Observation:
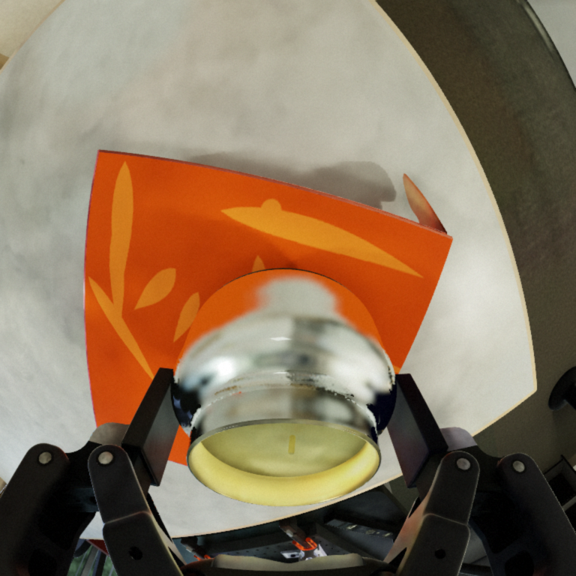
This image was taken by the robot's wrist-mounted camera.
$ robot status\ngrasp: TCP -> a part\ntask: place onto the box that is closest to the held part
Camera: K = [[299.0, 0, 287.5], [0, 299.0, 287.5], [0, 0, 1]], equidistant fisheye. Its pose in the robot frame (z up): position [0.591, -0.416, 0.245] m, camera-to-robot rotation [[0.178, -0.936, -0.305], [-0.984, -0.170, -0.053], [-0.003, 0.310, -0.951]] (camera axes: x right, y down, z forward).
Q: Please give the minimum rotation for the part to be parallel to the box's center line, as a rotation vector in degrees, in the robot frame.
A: [-3, 10, 0]
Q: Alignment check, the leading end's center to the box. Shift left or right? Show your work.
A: Leading end at (283, 349), box at (310, 388)
Gap along the axis ≈ 26.2 mm
Pushed straight on, it lands at (284, 324)
Its miss has a component of 22.5 px left
Scale that way ≈ 1.82 px/mm
Offset = 22.5 / 1.82 = 12.4 mm
=> Right
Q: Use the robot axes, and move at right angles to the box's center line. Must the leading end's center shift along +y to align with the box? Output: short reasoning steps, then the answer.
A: Move right ≈ 12.4 mm, along [0.24, -0.97, 0.00]
Move to the far side ≈ 42.6 mm, along [-0.97, -0.24, 0.00]
y: 12.4 × -0.97 + 42.6 × -0.24 = -22.3 mm
=> No
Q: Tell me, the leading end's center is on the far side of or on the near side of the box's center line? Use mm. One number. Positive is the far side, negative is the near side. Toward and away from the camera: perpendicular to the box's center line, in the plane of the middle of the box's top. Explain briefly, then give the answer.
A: Leading end at (283, 349), box at (310, 388)
Gap along the axis ≈ 26.2 mm
Pushed straight on, it lands at (284, 324)
Its miss has a component of 65.3 px to the near side
Scale that way ≈ 1.53 px/mm
Offset = 65.3 / 1.53 = 42.7 mm
=> -42.7
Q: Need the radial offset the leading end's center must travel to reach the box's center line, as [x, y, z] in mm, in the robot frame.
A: [-38.5, -22.1, 0.0]
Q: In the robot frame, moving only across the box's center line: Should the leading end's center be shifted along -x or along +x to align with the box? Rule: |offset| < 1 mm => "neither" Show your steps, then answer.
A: Move right ≈ 12.4 mm, along [0.24, -0.97, 0.00]
Move to the far side ≈ 42.6 mm, along [-0.97, -0.24, 0.00]
x: 12.4 × 0.24 + 42.6 × -0.97 = -38.3 mm
=> -x
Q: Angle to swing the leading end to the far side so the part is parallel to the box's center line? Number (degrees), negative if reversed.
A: +10
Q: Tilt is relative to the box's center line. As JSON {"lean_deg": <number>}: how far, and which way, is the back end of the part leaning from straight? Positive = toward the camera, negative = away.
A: {"lean_deg": -10}
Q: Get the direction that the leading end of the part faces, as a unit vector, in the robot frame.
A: [0.17, 0.05, -0.98]
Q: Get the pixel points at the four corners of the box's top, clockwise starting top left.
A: (270, 177), (455, 237), (329, 493), (207, 473)
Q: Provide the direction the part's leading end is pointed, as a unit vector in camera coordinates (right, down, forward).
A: [-0.01, -0.47, 0.88]
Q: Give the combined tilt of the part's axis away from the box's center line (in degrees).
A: 10°
